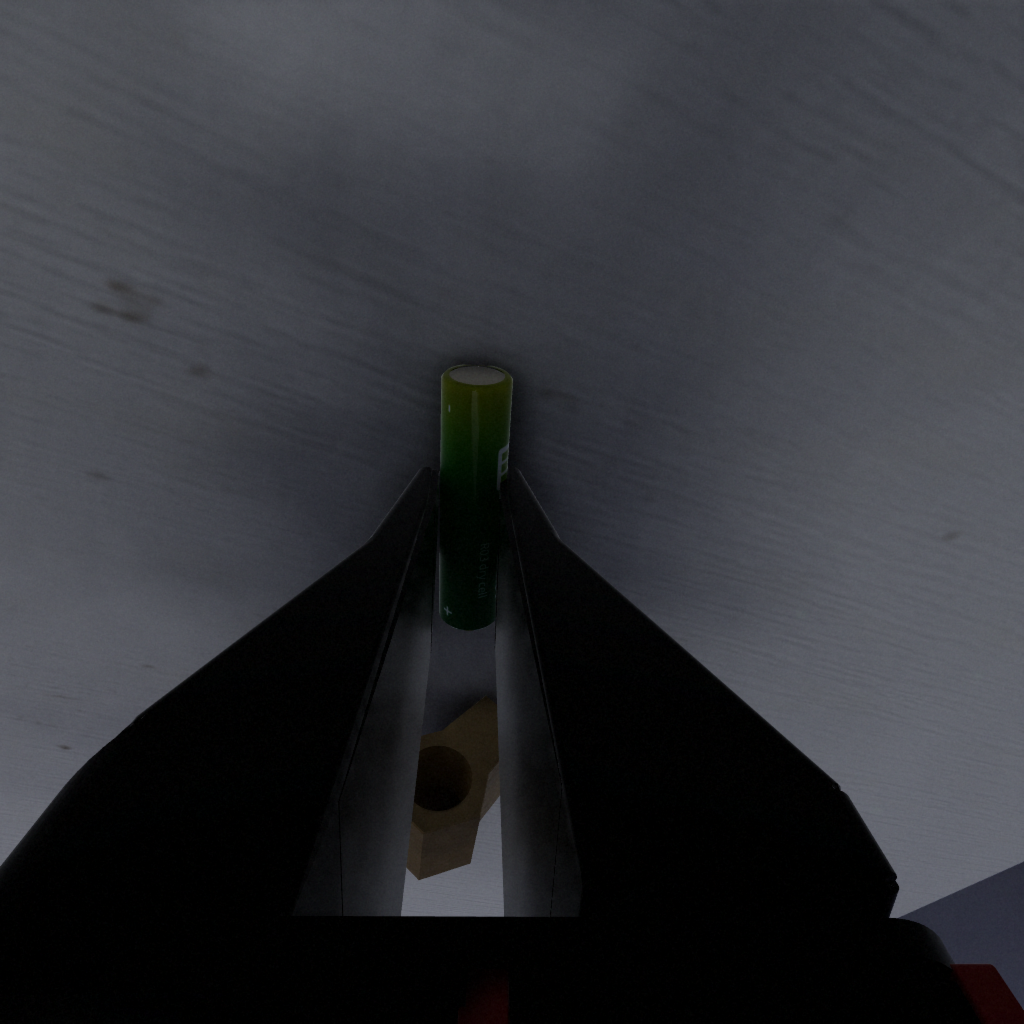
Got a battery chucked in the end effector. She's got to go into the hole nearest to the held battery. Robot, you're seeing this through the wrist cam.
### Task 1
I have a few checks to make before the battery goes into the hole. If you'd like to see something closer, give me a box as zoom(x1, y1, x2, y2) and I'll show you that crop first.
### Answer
zoom(200, 400, 720, 920)
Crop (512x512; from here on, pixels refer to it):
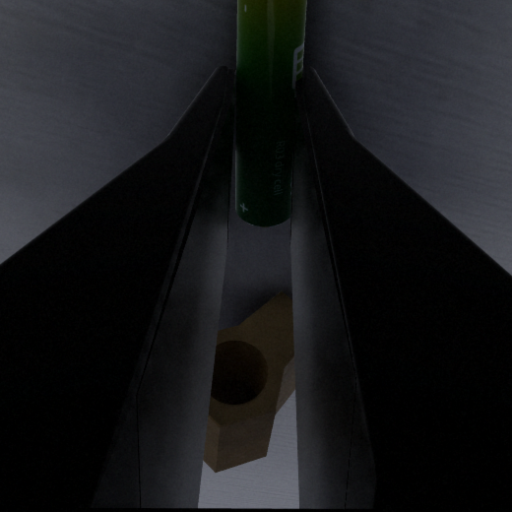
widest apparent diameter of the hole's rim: 68 px
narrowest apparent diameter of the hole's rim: 64 px
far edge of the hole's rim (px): (238, 340)
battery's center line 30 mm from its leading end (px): (269, 63)
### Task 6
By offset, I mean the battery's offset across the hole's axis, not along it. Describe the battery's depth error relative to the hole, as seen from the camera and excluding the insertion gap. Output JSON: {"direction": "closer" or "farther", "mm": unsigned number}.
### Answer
{"direction": "farther", "mm": 7}
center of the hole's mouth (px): (234, 371)
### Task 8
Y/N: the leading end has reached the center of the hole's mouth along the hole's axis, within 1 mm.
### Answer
no
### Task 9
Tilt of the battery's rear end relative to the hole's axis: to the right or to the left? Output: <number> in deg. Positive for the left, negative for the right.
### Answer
4
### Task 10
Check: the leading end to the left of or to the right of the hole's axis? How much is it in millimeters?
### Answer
right, 2 mm
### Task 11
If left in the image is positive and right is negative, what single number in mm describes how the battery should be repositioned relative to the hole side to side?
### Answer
+2 mm
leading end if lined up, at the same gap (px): (249, 244)
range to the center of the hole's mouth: 16.3 cm
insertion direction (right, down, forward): [-0.12, 0.72, 0.68]
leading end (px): (264, 215)
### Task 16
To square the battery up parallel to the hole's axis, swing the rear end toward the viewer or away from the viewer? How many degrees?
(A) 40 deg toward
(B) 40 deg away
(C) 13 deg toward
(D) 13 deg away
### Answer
C
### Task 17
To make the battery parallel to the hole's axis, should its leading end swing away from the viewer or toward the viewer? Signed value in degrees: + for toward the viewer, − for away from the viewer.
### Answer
-13
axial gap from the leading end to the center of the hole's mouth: 45 mm
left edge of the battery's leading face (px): (236, 213)
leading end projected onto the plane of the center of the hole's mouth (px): (247, 343)
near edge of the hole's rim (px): (230, 404)
